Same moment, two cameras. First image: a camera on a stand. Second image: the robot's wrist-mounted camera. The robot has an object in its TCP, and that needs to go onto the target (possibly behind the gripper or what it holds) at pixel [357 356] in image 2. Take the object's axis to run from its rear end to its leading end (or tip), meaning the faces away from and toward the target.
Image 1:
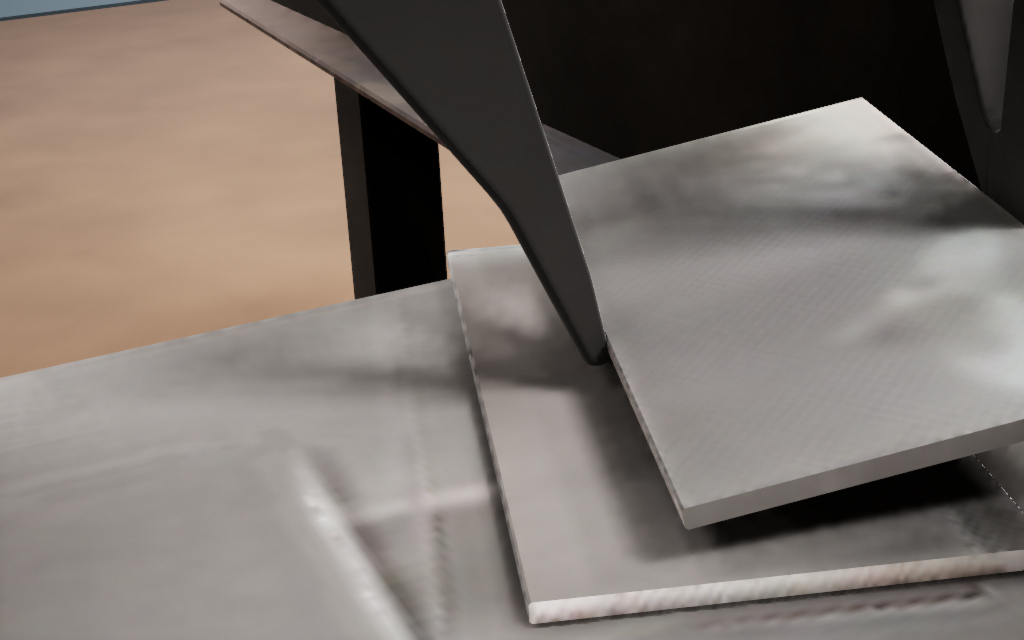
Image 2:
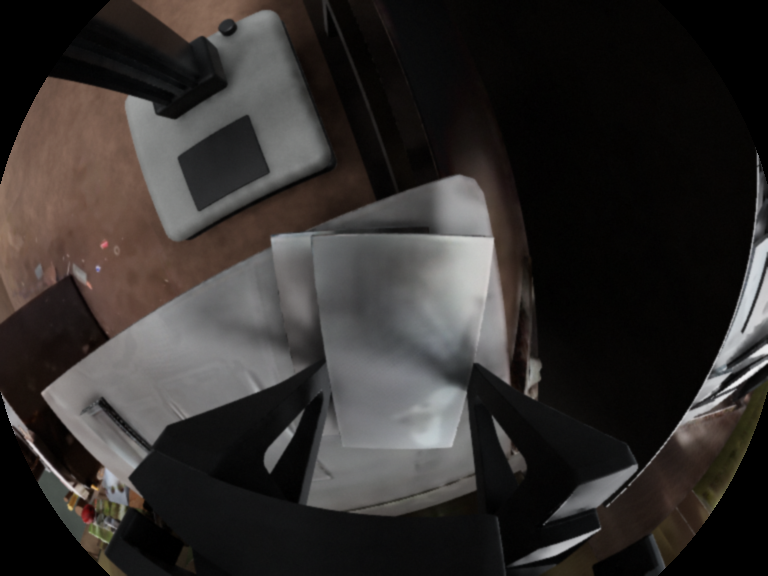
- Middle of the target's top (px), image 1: (682, 365)
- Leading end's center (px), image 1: (796, 270)
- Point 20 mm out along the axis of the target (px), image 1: (682, 237)
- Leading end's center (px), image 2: (400, 370)
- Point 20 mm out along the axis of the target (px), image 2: (360, 386)
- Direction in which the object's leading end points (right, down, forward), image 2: [0.03, -0.41, 0.91]
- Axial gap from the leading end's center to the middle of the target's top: 13.1 mm
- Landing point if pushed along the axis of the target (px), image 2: (394, 352)
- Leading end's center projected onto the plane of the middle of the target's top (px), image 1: (794, 352)
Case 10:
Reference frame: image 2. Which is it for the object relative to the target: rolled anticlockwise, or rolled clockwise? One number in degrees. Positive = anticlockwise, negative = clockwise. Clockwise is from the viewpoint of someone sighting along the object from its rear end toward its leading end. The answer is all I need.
0
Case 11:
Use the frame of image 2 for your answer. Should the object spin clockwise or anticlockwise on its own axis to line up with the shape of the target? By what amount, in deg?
0°
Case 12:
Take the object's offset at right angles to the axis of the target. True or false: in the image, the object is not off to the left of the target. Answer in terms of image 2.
True
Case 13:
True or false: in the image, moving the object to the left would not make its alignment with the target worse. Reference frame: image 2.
True
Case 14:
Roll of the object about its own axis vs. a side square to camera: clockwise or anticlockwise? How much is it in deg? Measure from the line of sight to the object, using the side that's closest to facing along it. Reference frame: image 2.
Clockwise, 2°
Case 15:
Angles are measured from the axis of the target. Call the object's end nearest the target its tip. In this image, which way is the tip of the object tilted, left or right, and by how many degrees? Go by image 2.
Right, 10 degrees
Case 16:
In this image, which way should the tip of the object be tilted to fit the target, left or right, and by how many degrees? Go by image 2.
Left, 10 degrees
